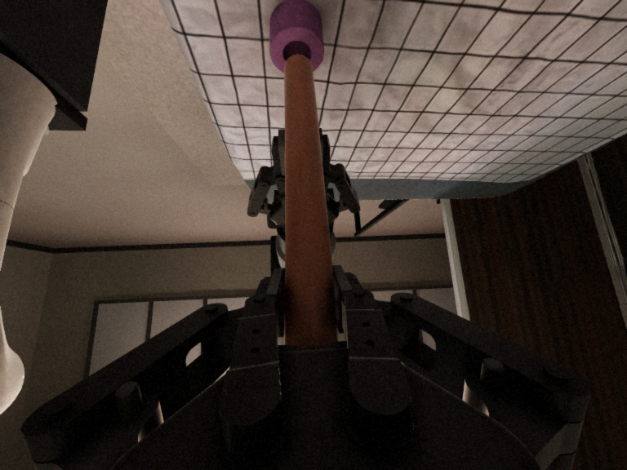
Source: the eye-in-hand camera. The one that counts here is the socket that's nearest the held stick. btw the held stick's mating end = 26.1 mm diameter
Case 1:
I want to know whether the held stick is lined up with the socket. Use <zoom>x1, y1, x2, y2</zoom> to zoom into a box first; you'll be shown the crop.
<zoom>200, 0, 390, 190</zoom>
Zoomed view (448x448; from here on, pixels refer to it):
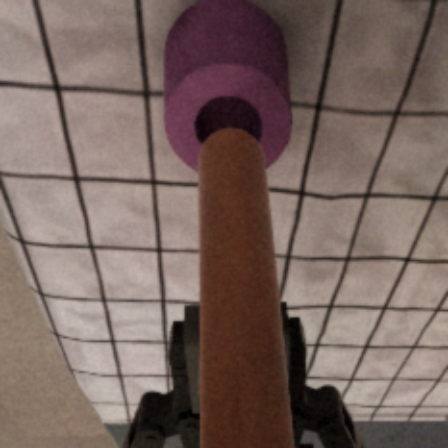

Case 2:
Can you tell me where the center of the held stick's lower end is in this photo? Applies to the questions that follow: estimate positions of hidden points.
(231, 162)

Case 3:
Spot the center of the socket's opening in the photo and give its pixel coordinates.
(228, 128)

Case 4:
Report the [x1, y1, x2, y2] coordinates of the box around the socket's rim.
[194, 95, 262, 157]

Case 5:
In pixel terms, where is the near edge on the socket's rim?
(227, 95)

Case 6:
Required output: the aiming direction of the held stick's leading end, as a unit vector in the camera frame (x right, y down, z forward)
[-0.05, -0.88, 0.48]

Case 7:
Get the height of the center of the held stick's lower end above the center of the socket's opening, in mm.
26 mm

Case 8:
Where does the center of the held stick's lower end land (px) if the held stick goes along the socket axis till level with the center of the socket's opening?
(229, 108)

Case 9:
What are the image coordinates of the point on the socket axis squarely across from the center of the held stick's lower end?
(230, 180)

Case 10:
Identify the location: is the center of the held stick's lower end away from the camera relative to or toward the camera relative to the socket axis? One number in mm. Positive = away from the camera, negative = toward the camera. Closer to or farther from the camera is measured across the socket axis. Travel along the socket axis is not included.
-9

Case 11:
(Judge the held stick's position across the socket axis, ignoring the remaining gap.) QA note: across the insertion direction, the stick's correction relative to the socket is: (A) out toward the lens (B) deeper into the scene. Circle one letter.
B

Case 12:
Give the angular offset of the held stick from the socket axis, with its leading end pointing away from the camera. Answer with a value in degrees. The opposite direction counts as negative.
15.0
